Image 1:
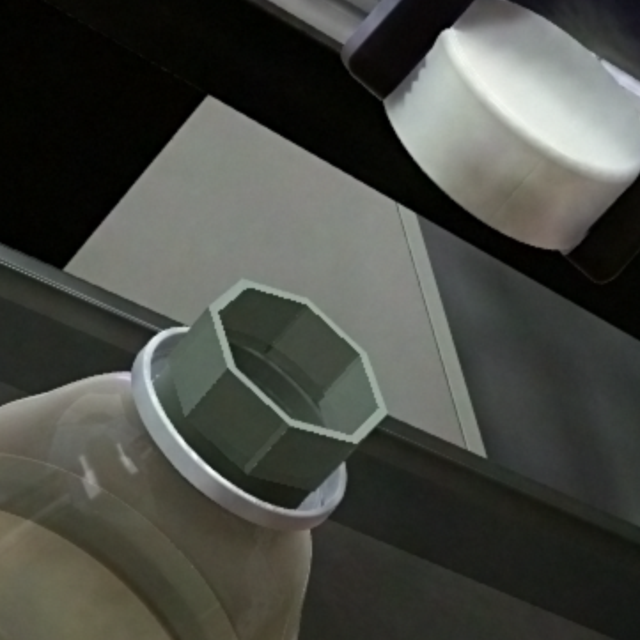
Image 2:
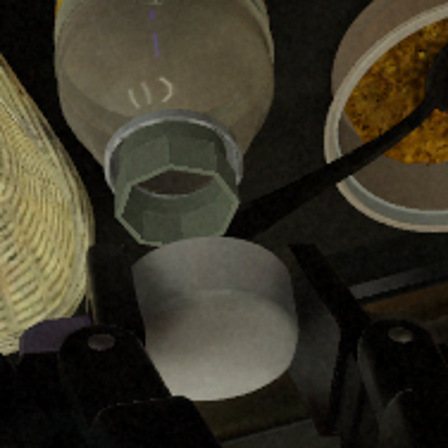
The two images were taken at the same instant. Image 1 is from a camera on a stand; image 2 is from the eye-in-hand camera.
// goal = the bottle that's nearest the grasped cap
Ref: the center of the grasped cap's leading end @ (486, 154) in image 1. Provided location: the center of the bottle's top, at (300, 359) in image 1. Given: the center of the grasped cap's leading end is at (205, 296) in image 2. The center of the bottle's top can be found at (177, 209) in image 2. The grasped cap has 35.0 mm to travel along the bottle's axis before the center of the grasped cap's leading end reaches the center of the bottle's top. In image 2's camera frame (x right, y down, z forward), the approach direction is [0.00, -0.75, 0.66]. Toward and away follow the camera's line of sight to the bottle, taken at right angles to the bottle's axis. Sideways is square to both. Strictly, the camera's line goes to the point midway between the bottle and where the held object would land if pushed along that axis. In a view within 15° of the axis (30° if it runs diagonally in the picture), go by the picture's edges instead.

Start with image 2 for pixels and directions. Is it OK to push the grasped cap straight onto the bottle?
Not yet. Shift the grasped cap 3.8 mm left and 11.6 mm farther from the camera. Then slide it straight on.
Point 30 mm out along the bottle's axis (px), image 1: (434, 212)
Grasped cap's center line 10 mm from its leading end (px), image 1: (532, 102)
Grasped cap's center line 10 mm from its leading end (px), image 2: (208, 337)
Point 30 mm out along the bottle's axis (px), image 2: (187, 313)
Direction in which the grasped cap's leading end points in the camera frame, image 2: [0.02, -0.74, 0.67]
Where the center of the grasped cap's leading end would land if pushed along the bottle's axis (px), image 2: (190, 172)
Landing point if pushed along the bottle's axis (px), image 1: (331, 325)
